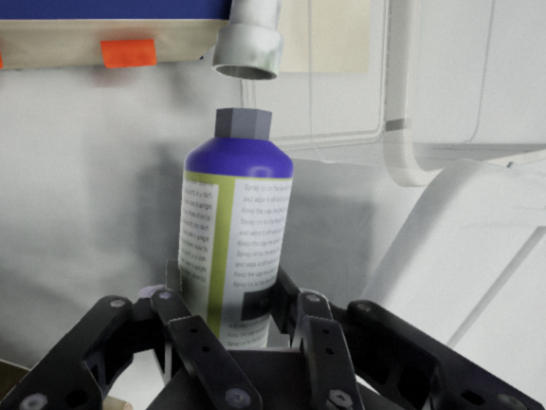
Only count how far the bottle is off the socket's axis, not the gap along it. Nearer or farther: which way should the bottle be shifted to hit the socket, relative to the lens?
Farther
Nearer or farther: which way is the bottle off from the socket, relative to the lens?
Nearer
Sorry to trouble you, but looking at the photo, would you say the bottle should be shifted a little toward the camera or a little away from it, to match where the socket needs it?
away
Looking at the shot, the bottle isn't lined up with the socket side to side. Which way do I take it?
Left
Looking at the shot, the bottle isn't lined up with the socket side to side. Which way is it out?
Right
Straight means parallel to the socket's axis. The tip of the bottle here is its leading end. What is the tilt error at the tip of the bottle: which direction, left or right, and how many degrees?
Left, 5°
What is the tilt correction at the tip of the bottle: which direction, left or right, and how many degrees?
Right, 5°
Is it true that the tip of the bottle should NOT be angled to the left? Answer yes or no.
yes
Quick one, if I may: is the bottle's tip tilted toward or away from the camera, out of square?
Away
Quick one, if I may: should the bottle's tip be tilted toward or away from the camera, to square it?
Toward
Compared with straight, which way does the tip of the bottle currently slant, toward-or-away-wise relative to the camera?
Away from the camera
